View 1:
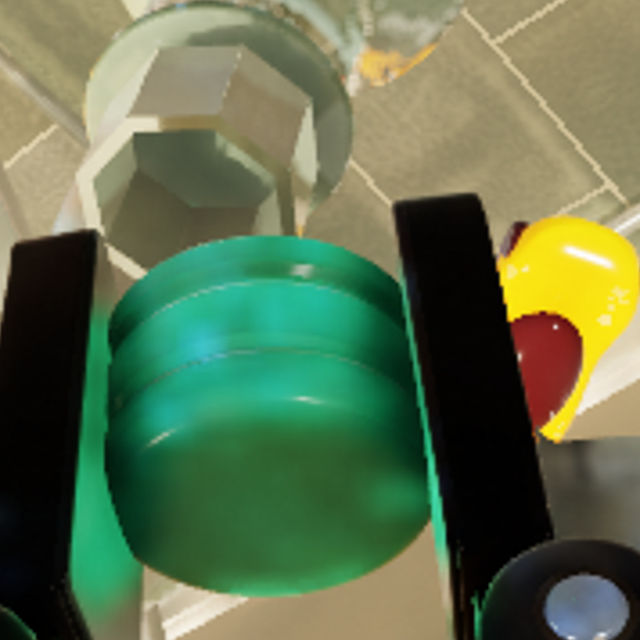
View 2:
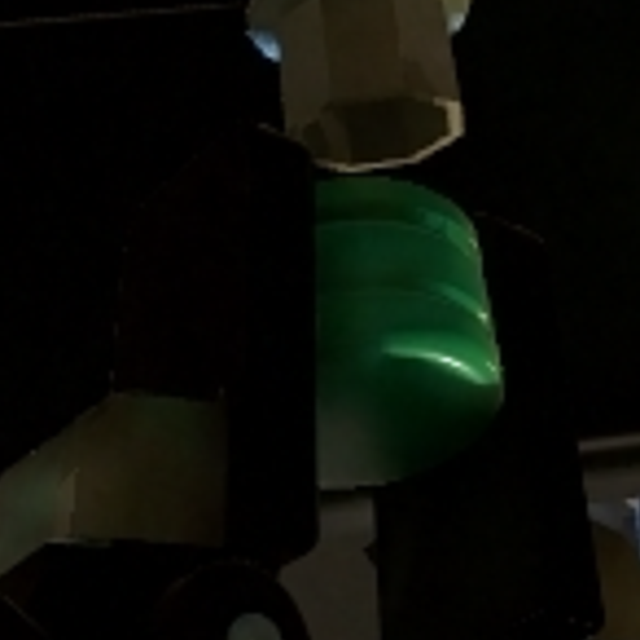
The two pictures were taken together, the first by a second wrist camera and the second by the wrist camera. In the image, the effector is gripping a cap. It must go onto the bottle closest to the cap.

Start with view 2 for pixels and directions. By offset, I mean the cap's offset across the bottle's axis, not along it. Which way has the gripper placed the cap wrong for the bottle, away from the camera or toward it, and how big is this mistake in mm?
Toward the camera, 8 mm.
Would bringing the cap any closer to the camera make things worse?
Yes
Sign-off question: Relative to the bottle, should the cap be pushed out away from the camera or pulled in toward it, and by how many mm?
Out away from the camera, 8 mm
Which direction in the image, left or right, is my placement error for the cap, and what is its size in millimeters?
Left, 5 mm
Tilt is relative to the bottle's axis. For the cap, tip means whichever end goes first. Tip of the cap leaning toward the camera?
No
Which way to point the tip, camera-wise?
Toward the camera.
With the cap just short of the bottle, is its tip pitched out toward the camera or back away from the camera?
Back away from the camera
